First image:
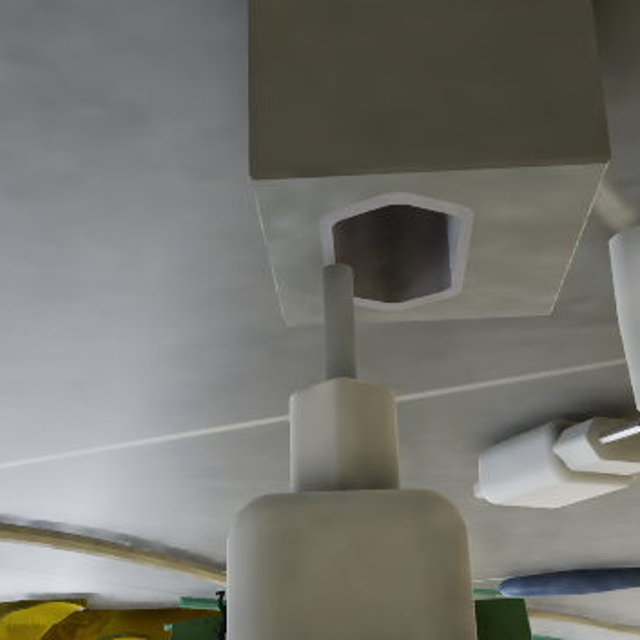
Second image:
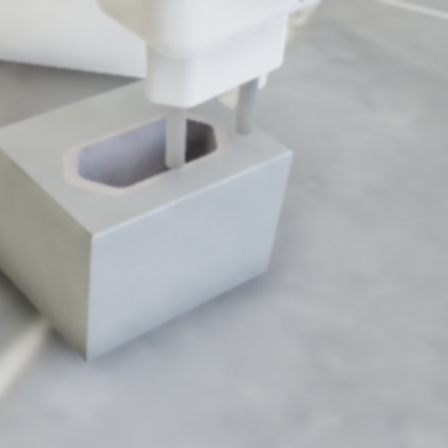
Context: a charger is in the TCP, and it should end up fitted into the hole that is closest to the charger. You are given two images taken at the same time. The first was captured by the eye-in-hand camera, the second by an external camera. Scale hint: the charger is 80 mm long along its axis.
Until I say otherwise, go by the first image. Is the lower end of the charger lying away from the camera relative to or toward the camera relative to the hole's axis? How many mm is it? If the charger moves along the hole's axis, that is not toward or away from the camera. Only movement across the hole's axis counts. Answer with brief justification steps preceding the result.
The first image: leading end at (339, 300), hole at (395, 258)
The second image: leading end at (210, 146), hole at (148, 150)
Let g be the gap along the axis, d the offset away from the first image's camera, and s the offset to the right in the first image
s ≈ -7.7 mm
In the first image it looks 5.3 mm out along the axis: 0.93 g + 0.37 d + 0.01 s = 5.3
In the second image it looks 12.6 mm across the axis (right is positive): 0.76 d - 0.66 s = 12.6
Solving: g = 1.8 mm, d = 9.9 mm
Final answer: 9.9 mm away
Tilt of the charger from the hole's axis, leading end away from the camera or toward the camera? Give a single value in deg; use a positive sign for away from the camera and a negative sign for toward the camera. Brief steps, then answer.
Leading end at (339, 300)
30 mm back along its center line: (347, 515)
If it were straight, that would be at (347, 520)
The difference has a component of 4.0 px toward the camera
At about 1.4 px/mm, that's 4.0 / 1.4 = 2.9 mm
Its rear end leans asin(2.9 / 30) = 6° that way, so its leading end points away from the camera
Final answer: 6
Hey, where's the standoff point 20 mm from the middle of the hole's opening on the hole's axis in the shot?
(403, 408)
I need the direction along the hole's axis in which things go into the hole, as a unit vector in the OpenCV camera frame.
[-0.02, -0.93, 0.36]
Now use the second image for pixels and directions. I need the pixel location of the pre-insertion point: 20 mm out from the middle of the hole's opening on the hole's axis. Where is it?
(156, 62)
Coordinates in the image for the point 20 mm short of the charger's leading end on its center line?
(215, 60)
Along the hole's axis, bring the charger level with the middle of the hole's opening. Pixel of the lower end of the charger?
(209, 153)
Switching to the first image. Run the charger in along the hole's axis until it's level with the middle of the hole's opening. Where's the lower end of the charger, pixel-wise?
(338, 288)
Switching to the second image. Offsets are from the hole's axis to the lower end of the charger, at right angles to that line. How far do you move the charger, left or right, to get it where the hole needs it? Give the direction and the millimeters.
12.6 mm left
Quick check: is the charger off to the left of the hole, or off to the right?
It's off to the right.
